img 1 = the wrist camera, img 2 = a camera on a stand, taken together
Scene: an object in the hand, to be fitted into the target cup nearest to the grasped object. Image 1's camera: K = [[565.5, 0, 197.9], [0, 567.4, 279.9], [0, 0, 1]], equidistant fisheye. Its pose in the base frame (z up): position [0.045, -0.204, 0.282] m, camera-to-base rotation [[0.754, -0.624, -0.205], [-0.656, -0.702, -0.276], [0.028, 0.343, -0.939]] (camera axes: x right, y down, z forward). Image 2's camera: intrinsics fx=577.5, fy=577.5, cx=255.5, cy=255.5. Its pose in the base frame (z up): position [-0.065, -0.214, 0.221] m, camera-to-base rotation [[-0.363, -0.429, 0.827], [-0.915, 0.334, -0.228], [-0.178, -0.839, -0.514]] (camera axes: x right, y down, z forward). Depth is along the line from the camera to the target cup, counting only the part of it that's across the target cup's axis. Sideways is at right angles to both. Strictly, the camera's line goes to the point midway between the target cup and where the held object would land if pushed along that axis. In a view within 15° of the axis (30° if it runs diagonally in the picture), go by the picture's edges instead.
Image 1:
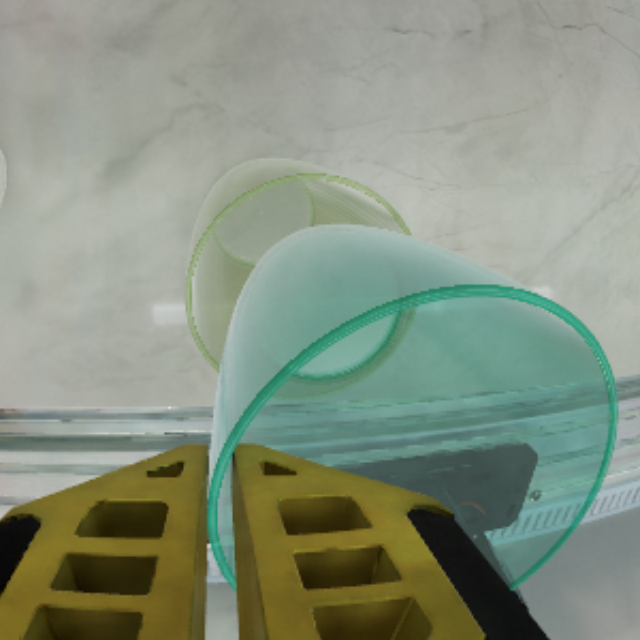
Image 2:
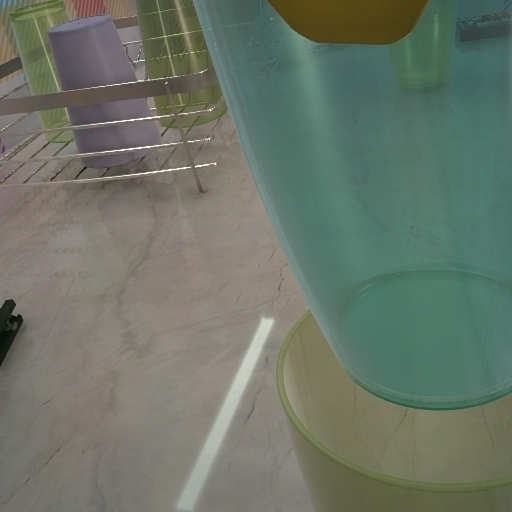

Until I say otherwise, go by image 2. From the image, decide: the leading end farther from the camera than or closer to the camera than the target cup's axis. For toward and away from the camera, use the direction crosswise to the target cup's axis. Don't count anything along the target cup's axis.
farther

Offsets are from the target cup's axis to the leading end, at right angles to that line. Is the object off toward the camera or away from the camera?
away from the camera

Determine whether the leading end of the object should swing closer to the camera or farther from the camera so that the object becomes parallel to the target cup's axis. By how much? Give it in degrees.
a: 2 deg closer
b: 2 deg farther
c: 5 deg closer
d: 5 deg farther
a

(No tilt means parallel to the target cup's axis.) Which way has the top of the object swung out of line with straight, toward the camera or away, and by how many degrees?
Toward the camera, 2°

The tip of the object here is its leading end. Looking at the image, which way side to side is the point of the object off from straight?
Right

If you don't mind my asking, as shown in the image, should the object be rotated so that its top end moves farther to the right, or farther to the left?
Its top end should move 3° farther to the right.

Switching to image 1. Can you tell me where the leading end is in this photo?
(323, 304)

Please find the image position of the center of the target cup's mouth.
(308, 296)

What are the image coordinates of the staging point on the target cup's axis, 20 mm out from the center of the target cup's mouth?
(322, 322)

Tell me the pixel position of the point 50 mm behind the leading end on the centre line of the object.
(364, 374)

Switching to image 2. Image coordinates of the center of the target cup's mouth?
(427, 355)

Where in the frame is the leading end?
(434, 335)

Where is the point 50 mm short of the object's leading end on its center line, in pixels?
(419, 162)

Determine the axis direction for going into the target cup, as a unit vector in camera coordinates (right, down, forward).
[0.18, 0.84, 0.51]

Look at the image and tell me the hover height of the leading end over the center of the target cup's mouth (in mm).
2.9 mm

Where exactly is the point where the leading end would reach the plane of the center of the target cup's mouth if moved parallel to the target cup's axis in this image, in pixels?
(435, 343)

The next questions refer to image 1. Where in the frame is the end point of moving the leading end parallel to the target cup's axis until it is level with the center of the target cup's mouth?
(321, 300)

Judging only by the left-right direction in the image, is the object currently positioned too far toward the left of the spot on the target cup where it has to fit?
No
